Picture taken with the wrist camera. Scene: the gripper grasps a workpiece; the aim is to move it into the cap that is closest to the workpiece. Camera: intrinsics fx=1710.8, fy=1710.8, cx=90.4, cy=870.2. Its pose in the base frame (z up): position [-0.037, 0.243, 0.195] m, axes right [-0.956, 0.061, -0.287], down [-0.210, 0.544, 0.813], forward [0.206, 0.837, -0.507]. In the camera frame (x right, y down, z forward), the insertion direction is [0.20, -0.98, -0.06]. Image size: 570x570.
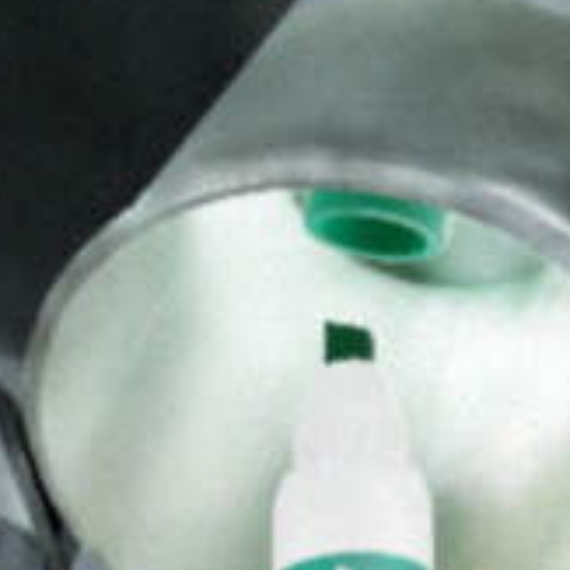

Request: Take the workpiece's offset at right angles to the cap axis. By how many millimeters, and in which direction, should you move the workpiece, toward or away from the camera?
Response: 4.6 mm away from the camera
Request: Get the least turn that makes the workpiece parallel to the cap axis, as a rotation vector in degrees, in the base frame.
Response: [-13, 11, -8]
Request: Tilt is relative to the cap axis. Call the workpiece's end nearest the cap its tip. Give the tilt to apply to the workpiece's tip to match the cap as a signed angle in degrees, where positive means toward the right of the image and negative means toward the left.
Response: +12°
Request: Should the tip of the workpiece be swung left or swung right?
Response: It should be swung right.
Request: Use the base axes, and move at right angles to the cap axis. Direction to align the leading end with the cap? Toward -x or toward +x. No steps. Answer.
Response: -x
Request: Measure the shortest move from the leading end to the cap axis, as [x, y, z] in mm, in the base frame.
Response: [-0.7, 3.9, -2.7]
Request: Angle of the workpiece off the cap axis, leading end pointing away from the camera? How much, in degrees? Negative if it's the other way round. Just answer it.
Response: +15
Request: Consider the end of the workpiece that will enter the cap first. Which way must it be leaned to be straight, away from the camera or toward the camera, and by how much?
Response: Toward the camera, 15°
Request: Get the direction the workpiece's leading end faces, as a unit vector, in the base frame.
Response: [0.23, -0.35, -0.91]
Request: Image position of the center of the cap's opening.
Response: (373, 235)
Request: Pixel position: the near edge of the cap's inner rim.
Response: (377, 217)
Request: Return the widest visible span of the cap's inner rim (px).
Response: 110 px
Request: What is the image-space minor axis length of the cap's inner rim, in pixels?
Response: 37 px
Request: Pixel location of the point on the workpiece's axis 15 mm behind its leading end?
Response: (344, 447)
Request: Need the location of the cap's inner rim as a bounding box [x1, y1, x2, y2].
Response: [319, 214, 427, 256]
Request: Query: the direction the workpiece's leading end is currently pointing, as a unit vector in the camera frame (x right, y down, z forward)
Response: [0.02, -0.98, 0.22]
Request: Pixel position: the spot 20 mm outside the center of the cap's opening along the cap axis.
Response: (335, 411)
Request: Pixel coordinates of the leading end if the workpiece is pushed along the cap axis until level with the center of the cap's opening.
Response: (364, 219)
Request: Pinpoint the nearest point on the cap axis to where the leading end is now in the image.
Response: (351, 336)
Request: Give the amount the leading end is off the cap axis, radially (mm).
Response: 4.8 mm
